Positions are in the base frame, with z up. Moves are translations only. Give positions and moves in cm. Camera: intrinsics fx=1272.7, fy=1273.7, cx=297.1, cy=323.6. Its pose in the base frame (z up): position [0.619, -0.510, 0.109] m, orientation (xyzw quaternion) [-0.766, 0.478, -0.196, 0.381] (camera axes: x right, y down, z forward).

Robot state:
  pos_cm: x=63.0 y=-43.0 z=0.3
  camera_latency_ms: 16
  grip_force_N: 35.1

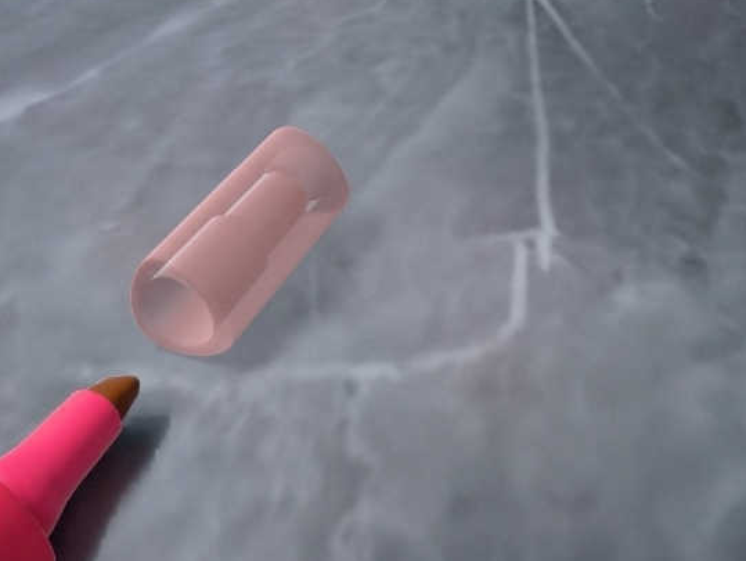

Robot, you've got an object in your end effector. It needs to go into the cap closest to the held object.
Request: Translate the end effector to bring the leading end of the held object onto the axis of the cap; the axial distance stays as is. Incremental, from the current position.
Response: x=0.0 y=0.0 z=0.2
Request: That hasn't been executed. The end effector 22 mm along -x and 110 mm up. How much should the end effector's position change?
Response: x=-2.2 y=0.0 z=11.0
